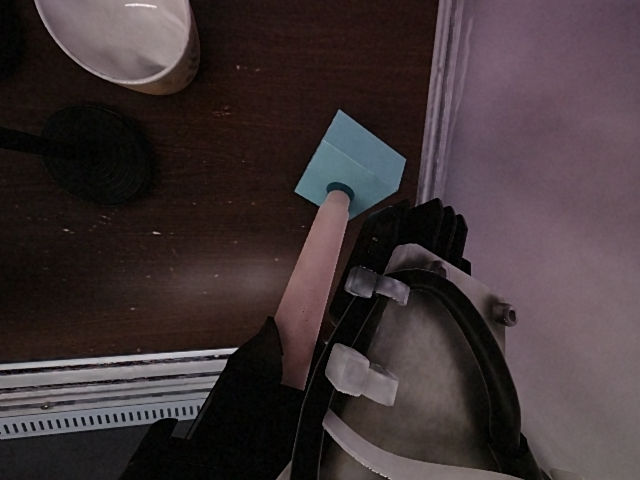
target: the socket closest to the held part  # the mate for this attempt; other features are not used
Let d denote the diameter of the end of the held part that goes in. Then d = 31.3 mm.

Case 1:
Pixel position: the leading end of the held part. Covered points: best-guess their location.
(338, 198)

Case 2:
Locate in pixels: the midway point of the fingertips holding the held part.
(289, 333)

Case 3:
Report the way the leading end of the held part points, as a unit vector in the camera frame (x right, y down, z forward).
[0.28, -0.81, 0.51]

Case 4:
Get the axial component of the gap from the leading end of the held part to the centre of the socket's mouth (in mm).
5.1 mm

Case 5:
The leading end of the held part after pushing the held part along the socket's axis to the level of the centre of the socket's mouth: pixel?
(340, 194)

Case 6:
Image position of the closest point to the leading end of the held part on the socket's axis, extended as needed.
(338, 196)

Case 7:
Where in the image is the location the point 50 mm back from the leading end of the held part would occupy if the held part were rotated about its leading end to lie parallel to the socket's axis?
(322, 238)

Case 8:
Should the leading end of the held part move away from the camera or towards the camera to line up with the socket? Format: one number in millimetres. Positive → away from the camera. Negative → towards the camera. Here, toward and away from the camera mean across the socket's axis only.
-3.4

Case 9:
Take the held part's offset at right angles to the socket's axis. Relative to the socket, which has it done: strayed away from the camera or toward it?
away

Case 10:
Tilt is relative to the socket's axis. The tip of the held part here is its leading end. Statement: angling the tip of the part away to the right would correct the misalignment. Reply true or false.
true

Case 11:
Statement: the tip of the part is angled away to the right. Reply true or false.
false

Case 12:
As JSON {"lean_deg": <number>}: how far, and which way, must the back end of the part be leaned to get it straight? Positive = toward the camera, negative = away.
{"lean_deg": -10}

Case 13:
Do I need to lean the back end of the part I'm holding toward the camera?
No.
